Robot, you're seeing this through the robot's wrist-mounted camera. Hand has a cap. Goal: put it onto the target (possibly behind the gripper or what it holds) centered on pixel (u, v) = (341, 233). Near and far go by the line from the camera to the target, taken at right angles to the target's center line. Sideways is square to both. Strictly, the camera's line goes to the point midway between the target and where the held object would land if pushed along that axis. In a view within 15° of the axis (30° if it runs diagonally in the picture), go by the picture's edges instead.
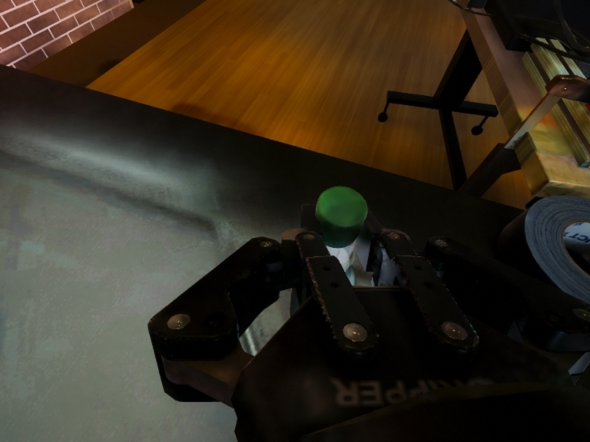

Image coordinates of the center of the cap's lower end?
(335, 228)
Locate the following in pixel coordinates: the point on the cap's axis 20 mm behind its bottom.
(341, 208)
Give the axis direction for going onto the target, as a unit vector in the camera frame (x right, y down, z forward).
[-0.05, 0.55, 0.83]
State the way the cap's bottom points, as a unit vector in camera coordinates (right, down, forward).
[-0.04, 0.53, 0.85]
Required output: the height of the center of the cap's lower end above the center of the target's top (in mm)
3 mm
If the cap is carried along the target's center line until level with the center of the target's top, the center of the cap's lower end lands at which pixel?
(334, 231)
